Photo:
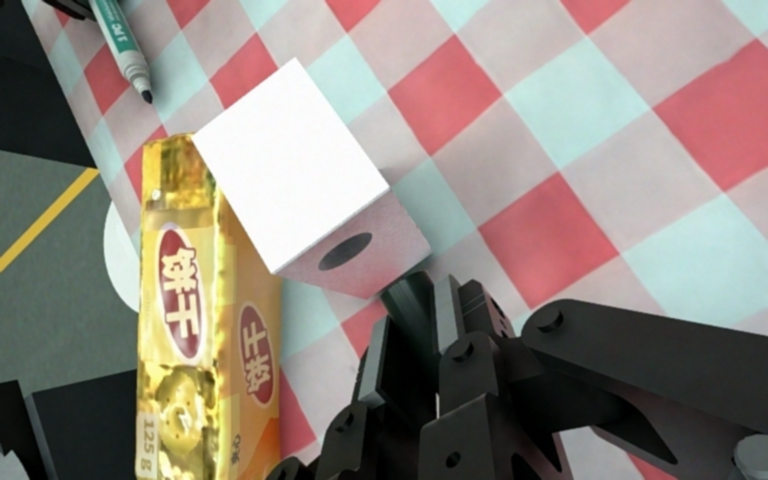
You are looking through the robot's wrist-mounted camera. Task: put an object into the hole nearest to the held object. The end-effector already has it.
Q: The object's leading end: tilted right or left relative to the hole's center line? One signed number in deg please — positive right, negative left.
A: 4
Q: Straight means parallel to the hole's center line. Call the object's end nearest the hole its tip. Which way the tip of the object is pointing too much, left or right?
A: It points too much to the right.
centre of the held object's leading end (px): (402, 283)
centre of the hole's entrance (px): (345, 252)
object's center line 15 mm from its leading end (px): (429, 328)
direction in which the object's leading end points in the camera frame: [-0.50, -0.82, 0.27]
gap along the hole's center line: 17.7 mm
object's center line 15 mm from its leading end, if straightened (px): (431, 326)
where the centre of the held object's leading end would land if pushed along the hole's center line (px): (370, 236)
